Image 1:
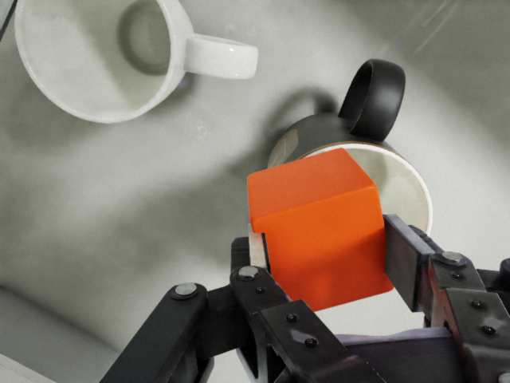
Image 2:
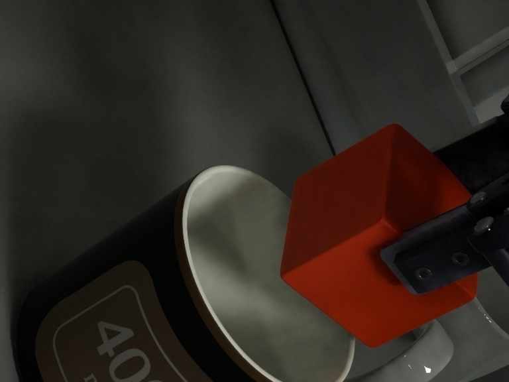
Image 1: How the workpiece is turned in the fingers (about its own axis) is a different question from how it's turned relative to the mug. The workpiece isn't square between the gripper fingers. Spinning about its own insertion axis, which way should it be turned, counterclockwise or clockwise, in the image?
clockwise
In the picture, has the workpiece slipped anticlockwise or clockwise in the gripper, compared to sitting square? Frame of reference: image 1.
anticlockwise
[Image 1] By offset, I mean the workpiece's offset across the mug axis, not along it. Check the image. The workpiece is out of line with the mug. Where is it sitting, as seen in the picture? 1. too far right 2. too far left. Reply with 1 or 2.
2
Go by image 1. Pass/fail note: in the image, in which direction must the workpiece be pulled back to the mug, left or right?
Right
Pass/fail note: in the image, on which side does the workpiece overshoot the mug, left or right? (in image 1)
Left
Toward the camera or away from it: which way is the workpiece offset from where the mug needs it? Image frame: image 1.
Toward
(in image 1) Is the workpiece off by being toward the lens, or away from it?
Toward the lens, 22 mm.
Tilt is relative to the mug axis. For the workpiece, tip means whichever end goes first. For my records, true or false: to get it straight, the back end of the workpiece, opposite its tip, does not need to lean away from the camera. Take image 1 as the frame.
True
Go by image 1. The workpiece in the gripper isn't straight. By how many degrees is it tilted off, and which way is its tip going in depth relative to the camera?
2°, tip toward the camera
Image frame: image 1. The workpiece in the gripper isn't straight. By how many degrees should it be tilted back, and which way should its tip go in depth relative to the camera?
2°, tip away from the camera
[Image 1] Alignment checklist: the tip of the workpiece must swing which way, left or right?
right
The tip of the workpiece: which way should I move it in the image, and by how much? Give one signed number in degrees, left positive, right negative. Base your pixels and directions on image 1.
-5°
